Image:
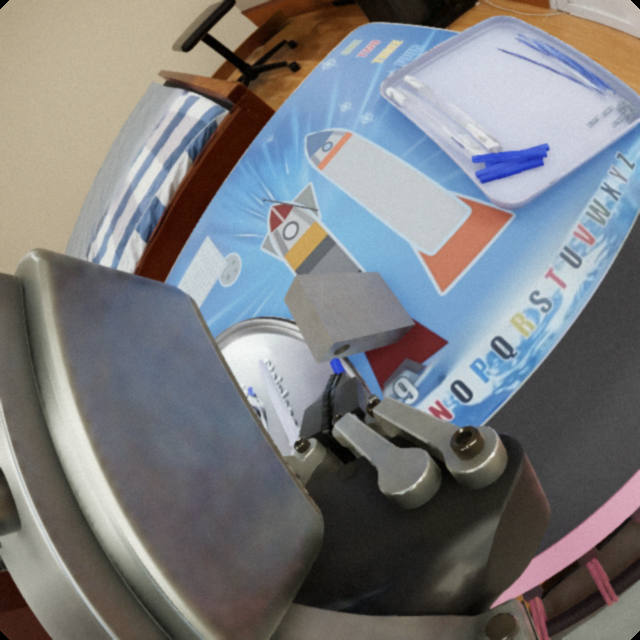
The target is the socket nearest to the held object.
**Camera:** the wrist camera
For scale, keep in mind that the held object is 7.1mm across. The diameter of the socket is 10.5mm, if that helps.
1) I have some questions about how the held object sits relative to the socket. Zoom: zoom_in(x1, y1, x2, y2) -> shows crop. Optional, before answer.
zoom_in(280, 300, 380, 400)
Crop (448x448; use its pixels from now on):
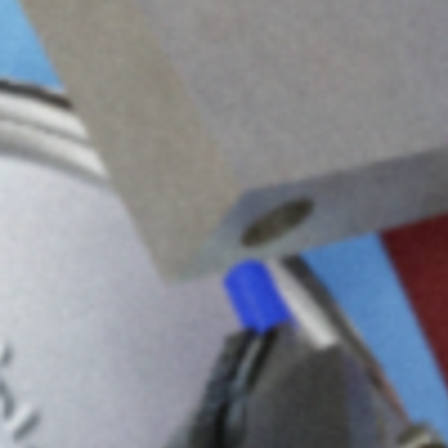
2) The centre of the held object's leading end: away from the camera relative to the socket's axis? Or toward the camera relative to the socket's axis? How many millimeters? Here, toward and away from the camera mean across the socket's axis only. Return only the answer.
2.3 mm toward
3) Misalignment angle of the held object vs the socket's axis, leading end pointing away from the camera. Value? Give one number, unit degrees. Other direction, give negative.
6
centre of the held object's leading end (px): x=241, y=268
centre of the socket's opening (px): x=277, y=223
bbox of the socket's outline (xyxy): [239, 198, 314, 246]
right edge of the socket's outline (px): x=314, y=202
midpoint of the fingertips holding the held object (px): x=282, y=343
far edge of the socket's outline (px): x=283, y=235
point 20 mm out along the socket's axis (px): x=354, y=358
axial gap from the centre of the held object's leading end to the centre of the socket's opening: 3.7 mm
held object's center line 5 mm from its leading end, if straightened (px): x=259, y=302
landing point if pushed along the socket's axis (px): x=227, y=244
